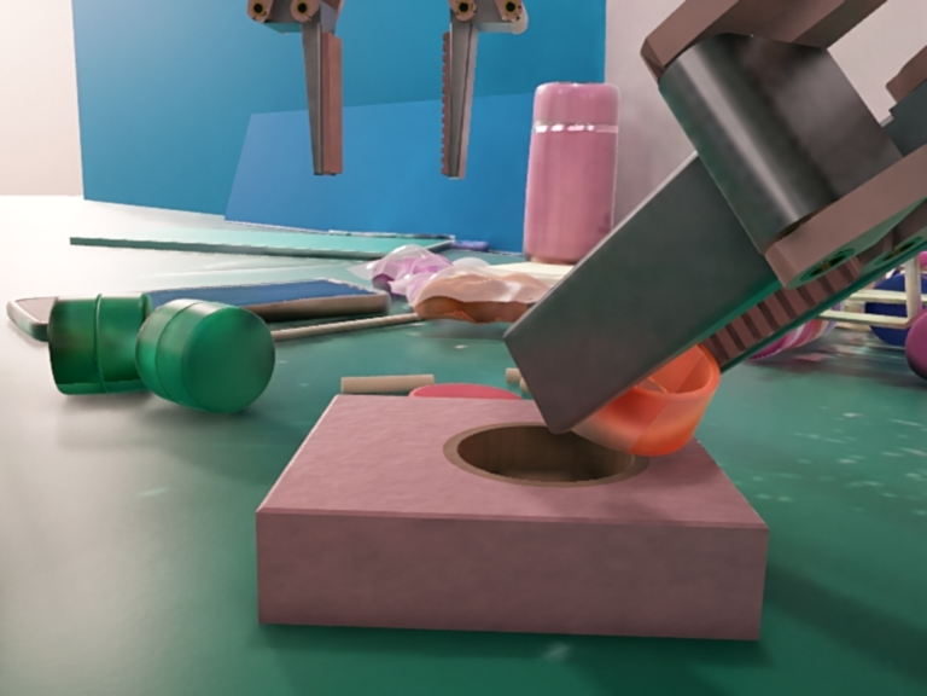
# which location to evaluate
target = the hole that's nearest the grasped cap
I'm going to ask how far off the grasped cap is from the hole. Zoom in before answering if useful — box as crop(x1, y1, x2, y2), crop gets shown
crop(350, 176, 870, 696)
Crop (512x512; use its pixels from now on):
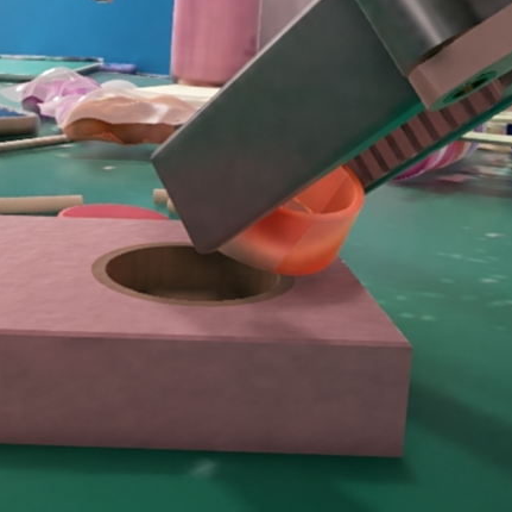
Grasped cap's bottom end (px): [256, 228]
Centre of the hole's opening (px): [191, 270]
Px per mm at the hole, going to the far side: 1.6
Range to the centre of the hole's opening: 16.6 cm
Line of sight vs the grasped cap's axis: 62°
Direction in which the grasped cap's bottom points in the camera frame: [-0.25, 0.85, 0.45]
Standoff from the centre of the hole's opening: 7 mm
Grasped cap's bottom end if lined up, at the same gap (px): [192, 235]
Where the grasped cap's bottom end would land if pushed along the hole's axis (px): [254, 262]

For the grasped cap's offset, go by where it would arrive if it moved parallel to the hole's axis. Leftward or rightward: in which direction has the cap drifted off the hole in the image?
Rightward

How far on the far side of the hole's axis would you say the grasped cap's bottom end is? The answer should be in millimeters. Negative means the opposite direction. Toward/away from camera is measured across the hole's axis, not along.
8

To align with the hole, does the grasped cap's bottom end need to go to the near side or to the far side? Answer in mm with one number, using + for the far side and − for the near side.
-8

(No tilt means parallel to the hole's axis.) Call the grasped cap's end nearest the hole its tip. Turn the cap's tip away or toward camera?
toward

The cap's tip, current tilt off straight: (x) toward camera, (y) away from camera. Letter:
y

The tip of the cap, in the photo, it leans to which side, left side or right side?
left

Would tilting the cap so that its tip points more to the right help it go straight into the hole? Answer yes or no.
yes
